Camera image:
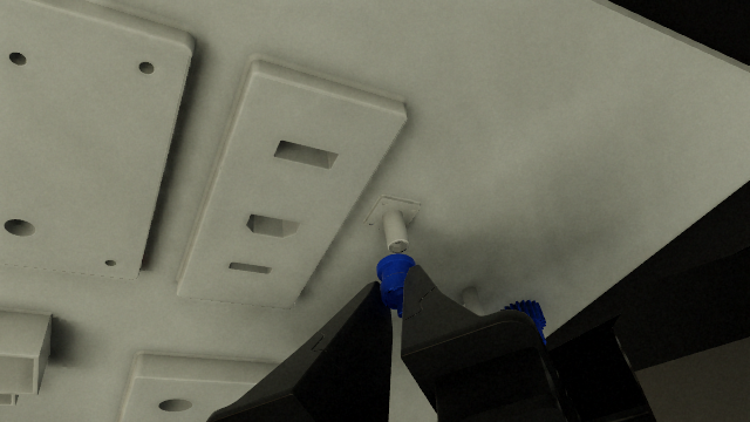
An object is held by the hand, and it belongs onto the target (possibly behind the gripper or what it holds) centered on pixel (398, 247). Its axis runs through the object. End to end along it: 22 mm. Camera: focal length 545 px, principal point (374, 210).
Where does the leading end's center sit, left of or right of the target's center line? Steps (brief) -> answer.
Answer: Leading end at (395, 266), target at (398, 247)
Gap along the axis ≈ 8.1 mm
Pushed straight on, it lands at (392, 248)
Its miss has a component of 6.5 px left
Scale that way ≈ 2.66 px/mm
Offset = 6.5 / 2.66 = 2.4 mm
So: left

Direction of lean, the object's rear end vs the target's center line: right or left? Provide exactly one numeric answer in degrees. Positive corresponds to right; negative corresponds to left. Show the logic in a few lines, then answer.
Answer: Leading end at (395, 266)
10 mm back along its center line: (399, 287)
If it were straight, that would be at (400, 289)
The difference has a component of 0.9 px left
At about 2.83 px/mm, that's 0.9 / 2.83 = 0.3 mm
Its rear end leans asin(0.3 / 10) = 2° that way, so its leading end points right
So: -2

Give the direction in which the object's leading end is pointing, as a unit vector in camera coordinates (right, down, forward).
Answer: [-0.08, -0.68, 0.73]

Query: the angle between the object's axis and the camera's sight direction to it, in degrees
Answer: 49
